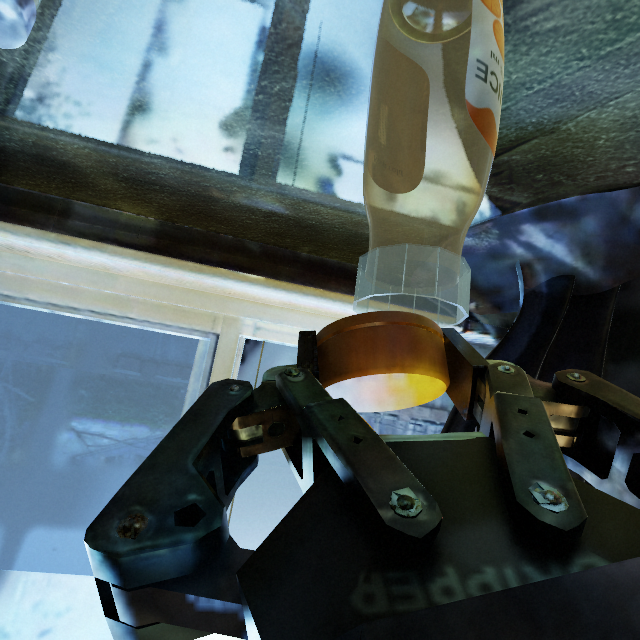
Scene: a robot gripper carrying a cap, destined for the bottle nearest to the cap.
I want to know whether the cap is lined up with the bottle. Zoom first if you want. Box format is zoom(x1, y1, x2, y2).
zoom(250, 190, 520, 460)
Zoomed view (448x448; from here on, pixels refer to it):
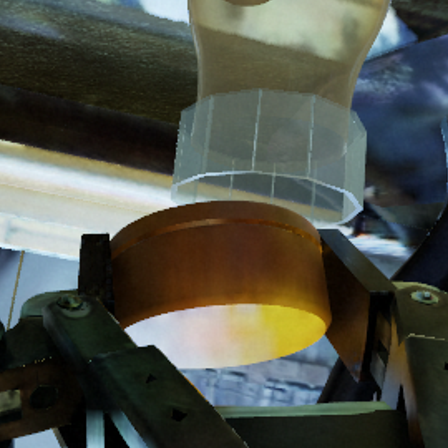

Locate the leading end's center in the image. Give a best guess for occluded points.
(209,250)

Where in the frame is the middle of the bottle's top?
(262,204)

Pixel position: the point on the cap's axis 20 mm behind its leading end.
(217,325)

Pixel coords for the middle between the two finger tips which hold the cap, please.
(204,259)

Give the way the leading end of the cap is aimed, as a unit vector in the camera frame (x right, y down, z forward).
[-0.03, -0.87, 0.49]

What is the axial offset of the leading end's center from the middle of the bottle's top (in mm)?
13 mm

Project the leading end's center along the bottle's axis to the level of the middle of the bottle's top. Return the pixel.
(214,200)

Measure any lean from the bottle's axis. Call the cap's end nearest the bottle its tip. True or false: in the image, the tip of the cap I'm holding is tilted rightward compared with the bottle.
False

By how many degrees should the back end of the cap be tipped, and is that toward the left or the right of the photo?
11°, toward the left.

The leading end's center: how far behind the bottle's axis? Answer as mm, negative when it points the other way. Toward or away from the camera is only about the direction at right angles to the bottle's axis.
1

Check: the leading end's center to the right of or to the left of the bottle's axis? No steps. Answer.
Left

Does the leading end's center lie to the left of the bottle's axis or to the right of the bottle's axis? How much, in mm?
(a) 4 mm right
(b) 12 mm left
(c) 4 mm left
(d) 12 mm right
b

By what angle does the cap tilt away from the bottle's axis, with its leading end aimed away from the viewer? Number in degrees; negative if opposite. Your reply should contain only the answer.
13

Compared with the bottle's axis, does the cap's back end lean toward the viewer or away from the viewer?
Toward
